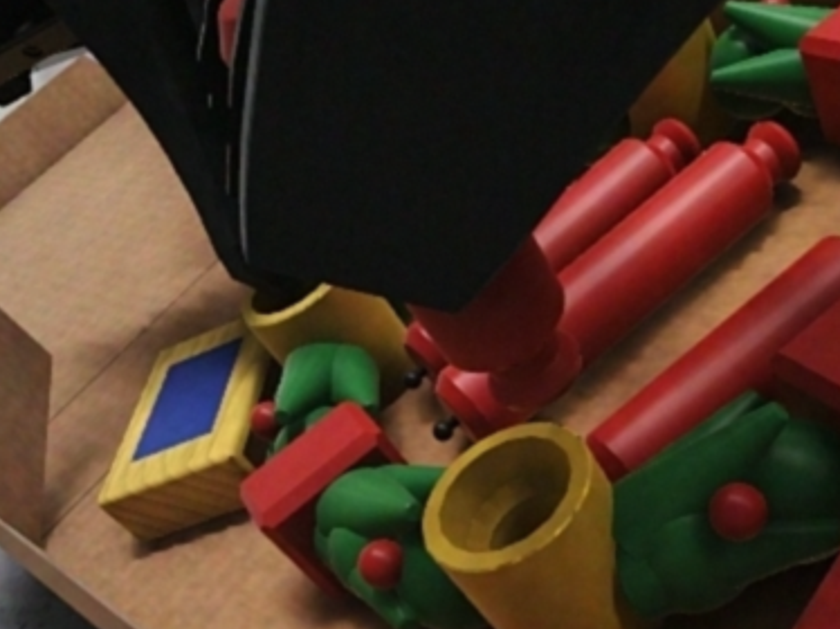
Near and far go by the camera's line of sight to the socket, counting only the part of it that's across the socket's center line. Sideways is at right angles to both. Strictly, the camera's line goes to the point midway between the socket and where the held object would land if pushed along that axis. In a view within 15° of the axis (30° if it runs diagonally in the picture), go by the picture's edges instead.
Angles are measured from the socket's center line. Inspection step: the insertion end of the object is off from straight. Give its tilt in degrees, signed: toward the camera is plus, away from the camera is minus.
-3°
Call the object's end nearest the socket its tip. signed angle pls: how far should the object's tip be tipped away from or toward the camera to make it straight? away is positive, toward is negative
-3°
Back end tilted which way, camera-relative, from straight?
Toward the camera.
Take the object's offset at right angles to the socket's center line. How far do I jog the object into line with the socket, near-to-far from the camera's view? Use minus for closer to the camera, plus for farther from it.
-3.1 mm
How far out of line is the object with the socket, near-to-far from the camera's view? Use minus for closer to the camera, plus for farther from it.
+3.1 mm
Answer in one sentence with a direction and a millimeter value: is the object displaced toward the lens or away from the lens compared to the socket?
It is displaced 3.1 mm away from the lens.
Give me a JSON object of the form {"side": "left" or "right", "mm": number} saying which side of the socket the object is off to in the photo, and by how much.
{"side": "right", "mm": 11.8}
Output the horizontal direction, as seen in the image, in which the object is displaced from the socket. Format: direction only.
right
